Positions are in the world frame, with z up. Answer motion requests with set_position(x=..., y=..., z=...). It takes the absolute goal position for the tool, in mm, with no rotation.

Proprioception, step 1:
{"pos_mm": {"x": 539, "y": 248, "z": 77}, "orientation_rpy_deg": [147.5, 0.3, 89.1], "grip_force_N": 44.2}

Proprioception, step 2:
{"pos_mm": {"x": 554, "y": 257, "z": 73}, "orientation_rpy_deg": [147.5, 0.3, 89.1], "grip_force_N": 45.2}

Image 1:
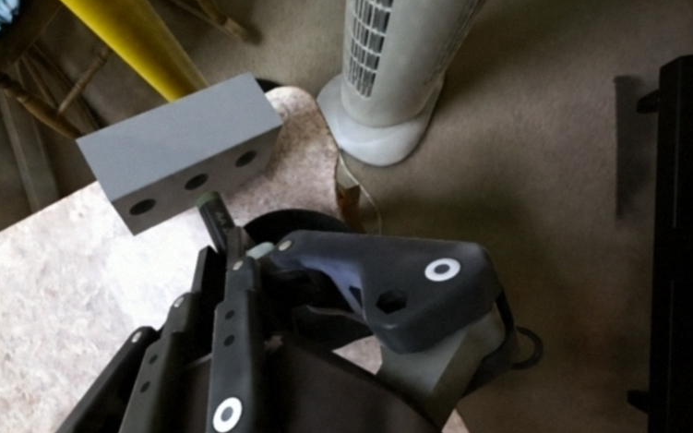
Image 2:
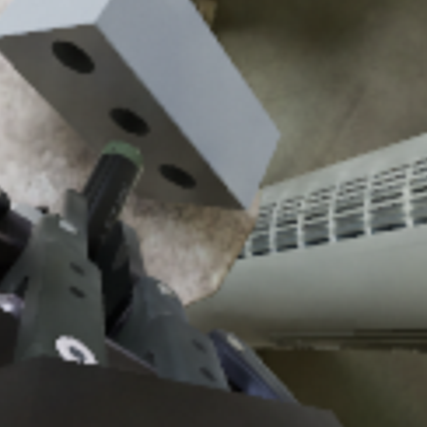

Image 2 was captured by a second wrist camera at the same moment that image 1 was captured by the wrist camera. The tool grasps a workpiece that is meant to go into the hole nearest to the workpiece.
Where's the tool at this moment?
{"x": 554, "y": 257, "z": 73}
